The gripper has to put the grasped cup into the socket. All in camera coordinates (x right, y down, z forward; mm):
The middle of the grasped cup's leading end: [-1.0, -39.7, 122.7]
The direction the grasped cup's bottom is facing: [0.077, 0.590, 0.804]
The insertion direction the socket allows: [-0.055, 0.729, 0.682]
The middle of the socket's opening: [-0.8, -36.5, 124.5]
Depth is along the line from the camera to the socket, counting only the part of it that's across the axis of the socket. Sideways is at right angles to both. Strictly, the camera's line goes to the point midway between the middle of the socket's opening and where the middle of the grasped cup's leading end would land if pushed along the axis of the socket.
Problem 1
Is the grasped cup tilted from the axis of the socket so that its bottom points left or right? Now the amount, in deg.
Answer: Right, 7 degrees
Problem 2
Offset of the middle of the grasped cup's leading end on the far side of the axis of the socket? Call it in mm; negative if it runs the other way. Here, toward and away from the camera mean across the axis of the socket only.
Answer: 1
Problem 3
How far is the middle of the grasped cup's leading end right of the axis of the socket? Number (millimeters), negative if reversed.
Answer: 0
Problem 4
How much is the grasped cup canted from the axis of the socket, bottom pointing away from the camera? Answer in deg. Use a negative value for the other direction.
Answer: 11
